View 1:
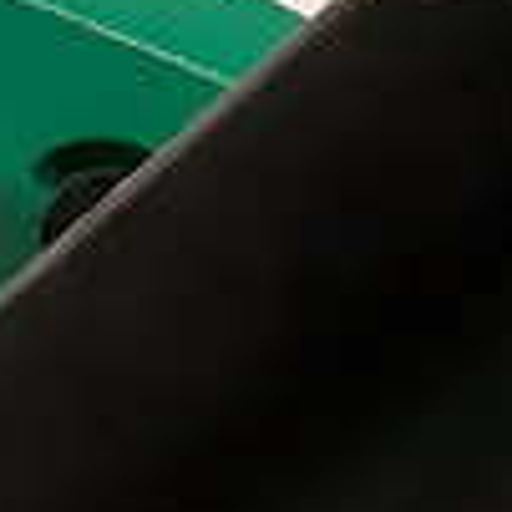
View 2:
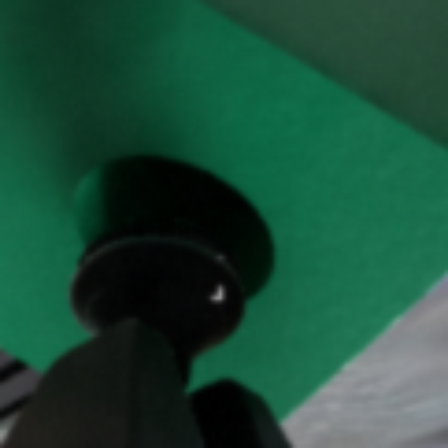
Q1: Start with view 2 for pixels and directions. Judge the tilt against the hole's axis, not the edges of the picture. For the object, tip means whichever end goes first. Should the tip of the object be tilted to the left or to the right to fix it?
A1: The tip should be tilted to the right.
